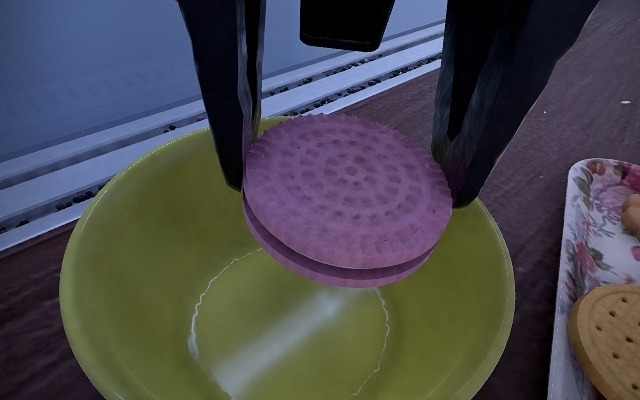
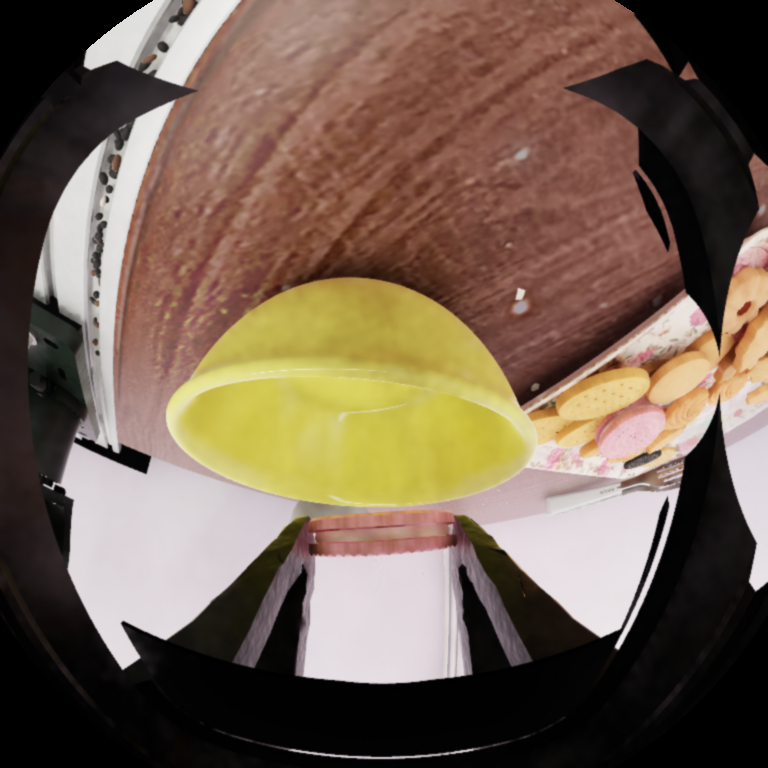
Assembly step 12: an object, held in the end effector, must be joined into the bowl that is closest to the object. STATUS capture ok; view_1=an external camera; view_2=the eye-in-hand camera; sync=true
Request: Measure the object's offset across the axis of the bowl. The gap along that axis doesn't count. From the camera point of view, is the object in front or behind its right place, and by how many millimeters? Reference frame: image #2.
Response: Behind, 5.9 mm
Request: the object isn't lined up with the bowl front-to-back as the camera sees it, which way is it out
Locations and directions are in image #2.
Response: back, away from the camera
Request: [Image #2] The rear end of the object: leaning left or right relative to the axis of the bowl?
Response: Right
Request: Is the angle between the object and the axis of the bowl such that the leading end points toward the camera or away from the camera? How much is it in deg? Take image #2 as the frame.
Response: Toward, 2.6 degrees
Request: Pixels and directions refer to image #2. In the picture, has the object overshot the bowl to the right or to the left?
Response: It has overshot to the right.
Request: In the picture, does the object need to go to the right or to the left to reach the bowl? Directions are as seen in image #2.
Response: It needs to go to the left.
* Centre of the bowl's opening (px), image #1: [297, 222]
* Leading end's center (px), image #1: [341, 206]
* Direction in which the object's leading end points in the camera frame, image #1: [-0.16, 0.70, 0.69]
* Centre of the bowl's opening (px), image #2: [348, 475]
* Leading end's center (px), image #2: [381, 519]
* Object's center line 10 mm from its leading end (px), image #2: [383, 549]
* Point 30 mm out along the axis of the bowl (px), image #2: [343, 568]
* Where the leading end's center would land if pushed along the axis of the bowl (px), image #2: [381, 481]
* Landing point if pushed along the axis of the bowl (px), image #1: [335, 243]
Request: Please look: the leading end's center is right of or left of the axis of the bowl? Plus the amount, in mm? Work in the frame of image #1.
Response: Right, 10.9 mm
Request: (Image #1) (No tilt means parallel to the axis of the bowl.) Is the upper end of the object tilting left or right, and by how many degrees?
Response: Right, 5.1 degrees
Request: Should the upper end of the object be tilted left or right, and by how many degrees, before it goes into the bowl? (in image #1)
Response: Left, 5.1 degrees
